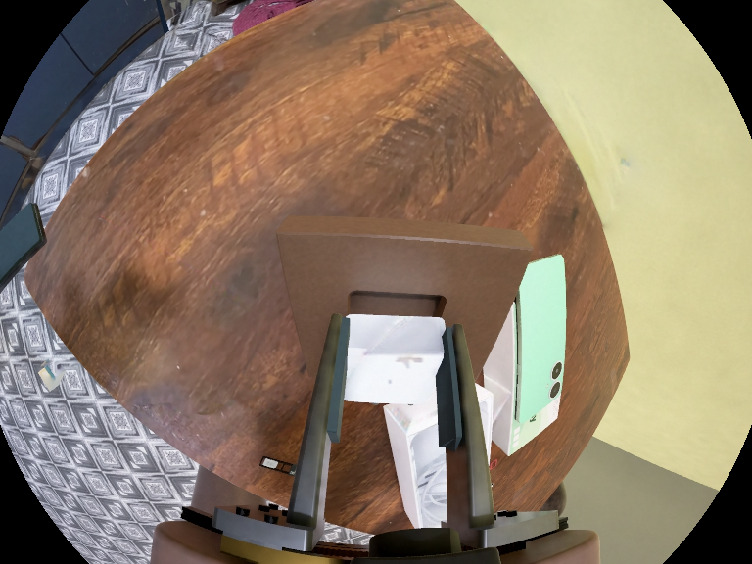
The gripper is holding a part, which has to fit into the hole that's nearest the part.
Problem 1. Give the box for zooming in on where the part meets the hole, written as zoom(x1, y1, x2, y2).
zoom(290, 220, 490, 420)
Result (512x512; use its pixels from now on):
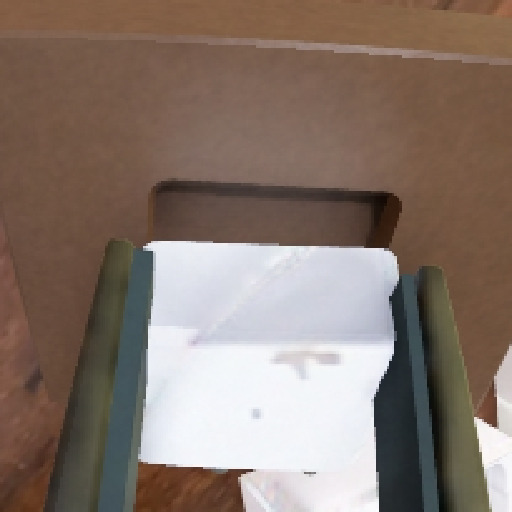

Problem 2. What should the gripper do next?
It's lined up and straight, so guide it straight in.

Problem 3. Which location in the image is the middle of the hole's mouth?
(262, 274)

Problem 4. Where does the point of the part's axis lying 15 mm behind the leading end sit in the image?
(255, 383)

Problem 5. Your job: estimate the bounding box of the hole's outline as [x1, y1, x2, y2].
[134, 176, 403, 349]

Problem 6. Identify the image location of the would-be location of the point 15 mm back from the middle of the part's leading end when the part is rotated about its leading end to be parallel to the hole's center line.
(254, 383)

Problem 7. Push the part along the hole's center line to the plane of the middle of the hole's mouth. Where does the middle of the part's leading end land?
(259, 275)
